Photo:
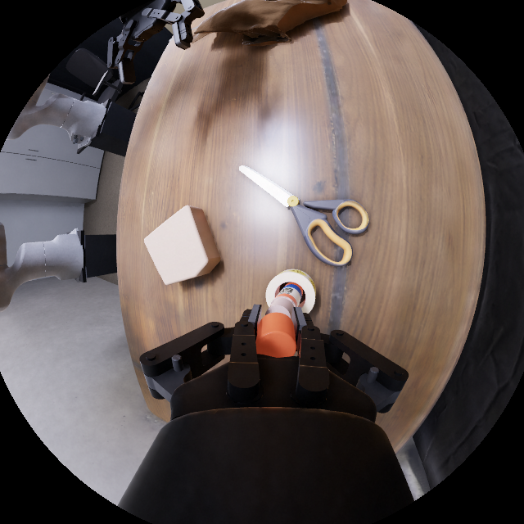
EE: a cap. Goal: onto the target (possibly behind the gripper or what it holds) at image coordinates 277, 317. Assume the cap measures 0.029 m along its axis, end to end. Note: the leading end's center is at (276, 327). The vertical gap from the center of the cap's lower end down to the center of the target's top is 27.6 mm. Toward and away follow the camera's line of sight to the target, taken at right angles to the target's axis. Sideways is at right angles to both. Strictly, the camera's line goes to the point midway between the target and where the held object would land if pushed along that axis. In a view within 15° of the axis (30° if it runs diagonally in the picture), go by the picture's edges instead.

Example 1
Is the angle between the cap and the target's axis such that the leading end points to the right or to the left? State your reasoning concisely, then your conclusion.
Leading end at (276, 327)
20 mm back along its center line: (275, 342)
If it were straight, that would be at (269, 339)
The difference has a component of 6.7 px to the right
At about 1.47 px/mm, that's 6.7 / 1.47 = 4.6 mm
Its rear end leans asin(4.6 / 20) = 13° that way, so its leading end points to the left
=> left

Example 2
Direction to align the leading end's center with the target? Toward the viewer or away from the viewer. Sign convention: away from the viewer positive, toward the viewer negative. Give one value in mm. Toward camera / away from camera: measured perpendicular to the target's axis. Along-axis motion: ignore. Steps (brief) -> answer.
Leading end at (276, 327), target at (277, 317)
Gap along the axis ≈ 27.6 mm
Pushed straight on, it lands at (283, 315)
Its miss has a component of 4.7 px toward the viewer
Scale that way ≈ 1.0 px/mm
Offset = 4.7 / 1.0 = 4.7 mm
=> 4.7

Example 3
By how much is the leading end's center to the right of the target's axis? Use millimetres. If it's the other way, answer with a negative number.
3.3

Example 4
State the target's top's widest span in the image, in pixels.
26 px

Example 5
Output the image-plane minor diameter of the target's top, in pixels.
24 px

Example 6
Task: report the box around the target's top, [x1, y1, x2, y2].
[265, 305, 290, 329]

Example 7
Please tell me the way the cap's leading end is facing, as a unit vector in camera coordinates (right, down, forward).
[0.08, -0.17, 0.98]
